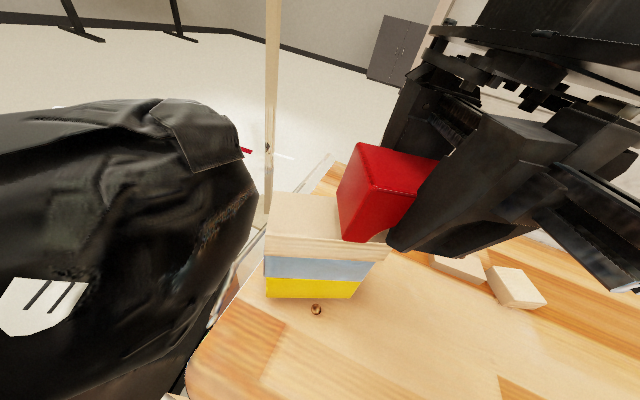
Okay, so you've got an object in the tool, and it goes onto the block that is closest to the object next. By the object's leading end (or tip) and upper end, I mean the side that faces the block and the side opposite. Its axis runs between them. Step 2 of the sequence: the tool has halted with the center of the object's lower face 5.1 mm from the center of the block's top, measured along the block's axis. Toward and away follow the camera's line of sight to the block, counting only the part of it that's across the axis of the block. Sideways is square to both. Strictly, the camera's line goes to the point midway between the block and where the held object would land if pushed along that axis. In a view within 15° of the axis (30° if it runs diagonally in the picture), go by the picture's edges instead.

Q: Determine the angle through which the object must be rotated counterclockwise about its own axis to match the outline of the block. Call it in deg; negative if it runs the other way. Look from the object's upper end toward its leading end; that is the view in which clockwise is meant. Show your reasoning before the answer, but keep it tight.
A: Across its leading end, its midline runs from [337, 214] to [450, 231]
Matched to the block, that would run from [337, 215] to [449, 230]
So it's rolled about 1° clockwise
Final answer: 1
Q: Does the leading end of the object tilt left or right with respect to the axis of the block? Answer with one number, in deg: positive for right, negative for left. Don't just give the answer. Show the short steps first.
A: Leading end at [397, 223]
10 mm back along its center line: [408, 209]
If it were straight, that would be at [407, 209]
The difference has a component of 1.3 px right
At about 2.37 px/mm, that's 1.3 / 2.37 = 0.5 mm
Its upper end leans asin(0.5 / 10) = 3° that way, so its leading end points left
Final answer: -3
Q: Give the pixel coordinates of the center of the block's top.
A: [331, 215]
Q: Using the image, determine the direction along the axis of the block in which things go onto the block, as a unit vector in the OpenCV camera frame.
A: [-0.19, 0.72, 0.66]
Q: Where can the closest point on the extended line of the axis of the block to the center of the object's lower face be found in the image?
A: [333, 208]
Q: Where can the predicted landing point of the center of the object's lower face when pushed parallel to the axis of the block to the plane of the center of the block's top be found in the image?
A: [392, 230]
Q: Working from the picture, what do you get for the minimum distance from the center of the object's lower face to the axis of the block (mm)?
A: 31.6 mm
